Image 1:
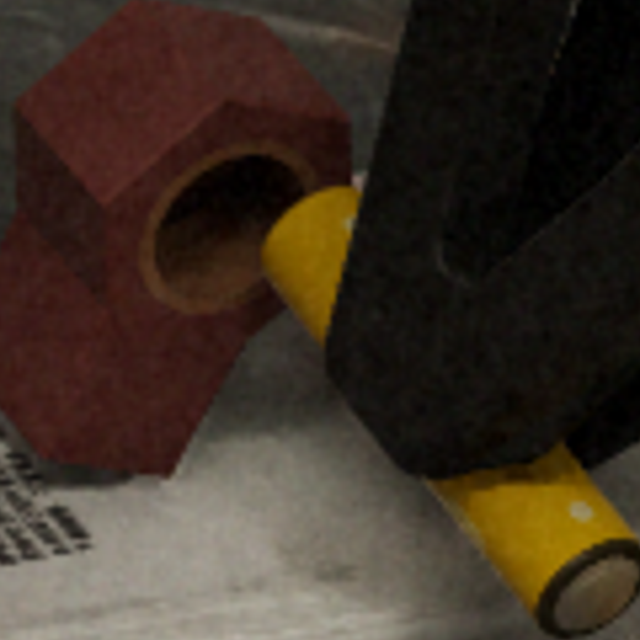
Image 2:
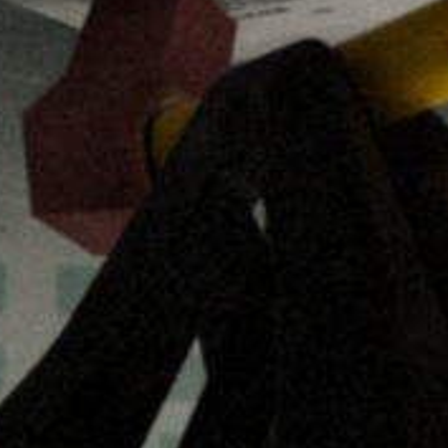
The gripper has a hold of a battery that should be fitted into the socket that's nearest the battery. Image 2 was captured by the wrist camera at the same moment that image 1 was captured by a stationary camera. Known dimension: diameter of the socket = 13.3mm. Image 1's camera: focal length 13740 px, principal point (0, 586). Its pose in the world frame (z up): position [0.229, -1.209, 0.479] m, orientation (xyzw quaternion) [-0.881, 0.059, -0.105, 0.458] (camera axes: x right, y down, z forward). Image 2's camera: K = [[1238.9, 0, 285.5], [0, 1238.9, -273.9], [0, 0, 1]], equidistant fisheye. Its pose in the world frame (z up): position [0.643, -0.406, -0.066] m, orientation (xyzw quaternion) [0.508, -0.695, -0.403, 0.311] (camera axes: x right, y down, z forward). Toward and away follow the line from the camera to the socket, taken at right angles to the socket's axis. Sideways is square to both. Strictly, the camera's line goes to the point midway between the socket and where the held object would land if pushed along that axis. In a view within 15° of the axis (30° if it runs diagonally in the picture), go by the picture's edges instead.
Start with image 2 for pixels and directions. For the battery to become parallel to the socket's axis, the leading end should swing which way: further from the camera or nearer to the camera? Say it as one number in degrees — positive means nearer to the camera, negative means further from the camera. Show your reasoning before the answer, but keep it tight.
If it were straight, the battery would be seen about 53° from end-on
It's seen about 51° from end-on
Its rear end leans 53 - 51 = 2° nearer to the camera, so its leading end points further from the camera
So: 2
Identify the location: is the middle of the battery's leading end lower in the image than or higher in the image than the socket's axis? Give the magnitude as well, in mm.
0.5 mm lower
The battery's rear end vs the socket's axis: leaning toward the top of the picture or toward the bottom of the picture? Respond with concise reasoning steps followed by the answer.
Leading end at (173, 155)
30 mm back along its center line: (382, 75)
If it were straight, that would be at (401, 127)
The difference has a component of 53.8 px toward the top of the picture
At about 9.43 px/mm, that's 53.8 / 9.43 = 5.7 mm
Its rear end leans asin(5.7 / 30) = 11° that way, so its leading end points toward the bottom of the picture
So: up
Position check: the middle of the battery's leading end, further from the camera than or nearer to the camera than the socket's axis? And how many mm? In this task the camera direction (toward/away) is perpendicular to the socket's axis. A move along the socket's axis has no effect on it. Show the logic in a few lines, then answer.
Image 2: leading end at (173, 155), socket at (177, 151)
Image 1: leading end at (306, 223), socket at (229, 227)
Let g be the gap along the axis, d the offset away from image 2's camera, and s the offset downward in image 2
s ≈ 0.5 mm
In image 2 it looks -0.6 mm out along the axis: 0.8 g + 0.6 d = -0.6
In image 1 it looks 3.7 mm out along the axis: 0.71 g - 0.35 d - 0.61 s = 3.7
Solving: g = 3.1 mm, d = -5.1 mm
So: 5.1 mm nearer
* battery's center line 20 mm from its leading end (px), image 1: (440, 393)
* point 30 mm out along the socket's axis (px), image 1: (415, 437)
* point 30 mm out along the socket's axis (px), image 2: (396, 122)
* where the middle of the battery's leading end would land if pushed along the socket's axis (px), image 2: (152, 158)
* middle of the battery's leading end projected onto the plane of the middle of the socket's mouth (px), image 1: (287, 201)
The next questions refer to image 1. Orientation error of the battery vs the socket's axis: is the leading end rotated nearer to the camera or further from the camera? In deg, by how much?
11 degrees nearer
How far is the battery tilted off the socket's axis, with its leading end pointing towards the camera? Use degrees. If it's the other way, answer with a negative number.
11
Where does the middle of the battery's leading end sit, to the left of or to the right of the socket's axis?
right
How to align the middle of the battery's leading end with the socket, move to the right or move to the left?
left
